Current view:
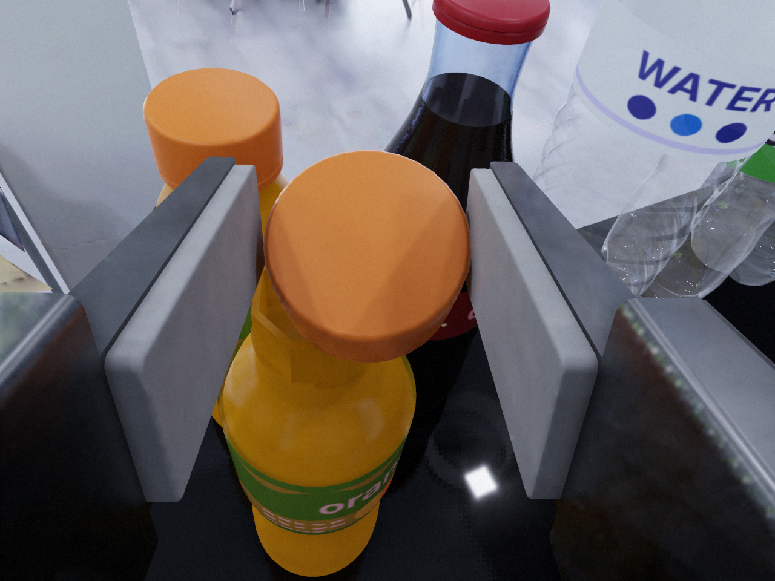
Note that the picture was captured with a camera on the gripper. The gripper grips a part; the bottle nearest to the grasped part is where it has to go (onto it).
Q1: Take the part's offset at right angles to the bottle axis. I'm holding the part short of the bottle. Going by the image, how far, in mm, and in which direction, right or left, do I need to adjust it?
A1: 8.4 mm, left

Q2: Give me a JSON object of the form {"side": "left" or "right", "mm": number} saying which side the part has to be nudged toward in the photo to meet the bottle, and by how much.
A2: {"side": "left", "mm": 8.4}

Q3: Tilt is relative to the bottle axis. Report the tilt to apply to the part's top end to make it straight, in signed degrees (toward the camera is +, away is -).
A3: -21°

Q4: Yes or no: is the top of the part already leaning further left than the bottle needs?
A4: yes

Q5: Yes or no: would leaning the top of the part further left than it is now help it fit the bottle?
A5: no
